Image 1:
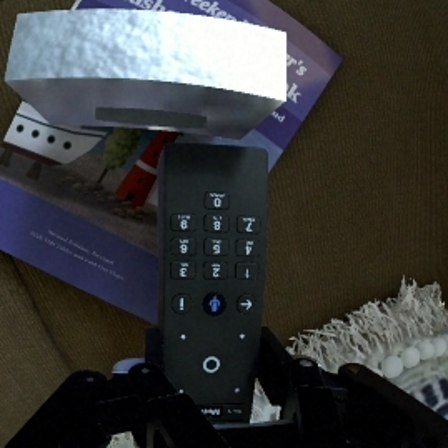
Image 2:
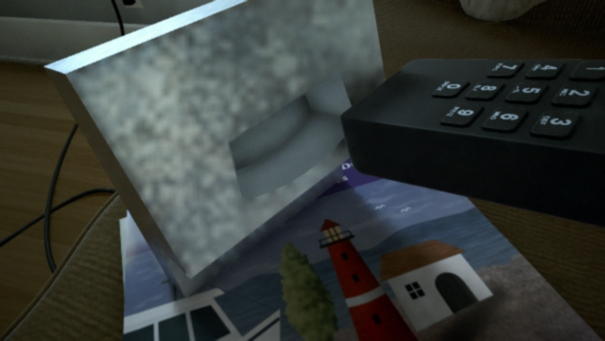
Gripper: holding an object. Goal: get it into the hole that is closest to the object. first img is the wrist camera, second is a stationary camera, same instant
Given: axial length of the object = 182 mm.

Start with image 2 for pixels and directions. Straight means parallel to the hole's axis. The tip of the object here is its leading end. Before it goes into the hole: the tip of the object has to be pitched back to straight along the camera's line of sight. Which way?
Away from the lens

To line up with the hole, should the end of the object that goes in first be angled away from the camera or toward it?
away

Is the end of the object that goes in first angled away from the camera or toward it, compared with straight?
toward

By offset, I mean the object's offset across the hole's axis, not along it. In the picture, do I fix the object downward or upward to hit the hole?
Fix it downward in the picture.

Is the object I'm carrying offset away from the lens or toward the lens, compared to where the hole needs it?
It's offset away from the lens.

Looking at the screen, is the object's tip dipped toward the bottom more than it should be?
Yes
